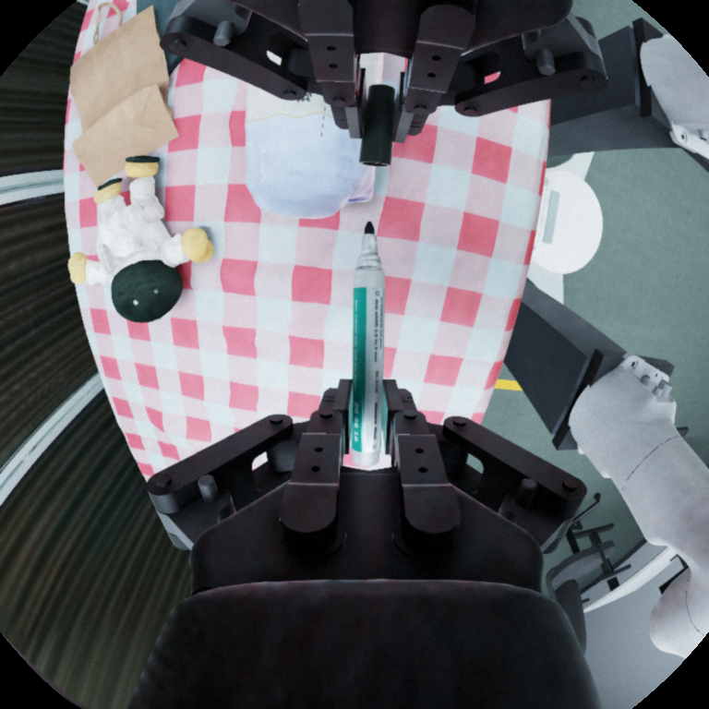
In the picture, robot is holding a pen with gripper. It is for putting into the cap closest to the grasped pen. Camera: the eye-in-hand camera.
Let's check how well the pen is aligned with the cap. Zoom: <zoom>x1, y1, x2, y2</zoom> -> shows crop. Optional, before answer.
<zoom>310, 130, 480, 300</zoom>
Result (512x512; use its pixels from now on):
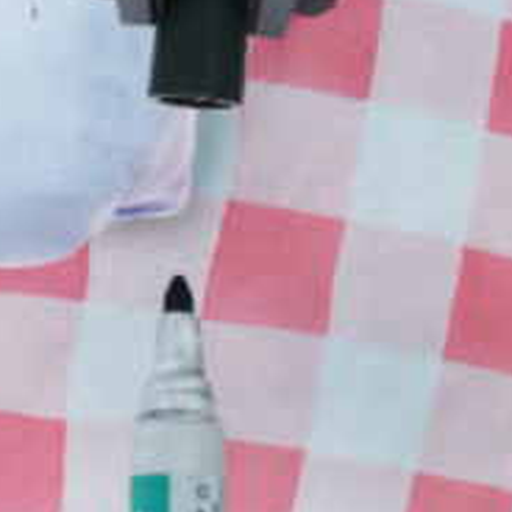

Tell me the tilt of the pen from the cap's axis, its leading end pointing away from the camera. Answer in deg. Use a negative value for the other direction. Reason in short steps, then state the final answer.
If it were straight, the pen would be seen about 94° from end-on
It's seen about 71° from end-on
Its tail end leans 94 - 71 = 23° nearer to the camera, so its leading end points further from the camera
=> 23

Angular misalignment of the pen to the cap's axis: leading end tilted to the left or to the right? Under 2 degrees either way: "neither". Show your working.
Leading end at [178, 275]
30 mm back along its center line: [177, 446]
If it were straight, that would be at [163, 442]
The difference has a component of 14.4 px to the right
At about 5.8 px/mm, that's 14.4 / 5.8 = 2.5 mm
Its tail end leans asin(2.5 / 30) = 5° that way, so its leading end points to the left
=> Left

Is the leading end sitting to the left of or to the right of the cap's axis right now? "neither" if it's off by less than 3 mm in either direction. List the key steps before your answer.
Leading end at [178, 275], cap at [195, 103]
Gap along the axis ≈ 30.7 mm
Pushed straight in, it lands at [194, 102]
Its miss has a component of 0.4 px to the left
Scale that way ≈ 6.02 px/mm
Offset = 0.4 / 6.02 = 0.1 mm
=> neither

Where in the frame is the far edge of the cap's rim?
[194, 107]

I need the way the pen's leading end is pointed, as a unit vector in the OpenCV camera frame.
[0.01, -0.99, -0.10]

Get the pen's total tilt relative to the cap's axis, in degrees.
23
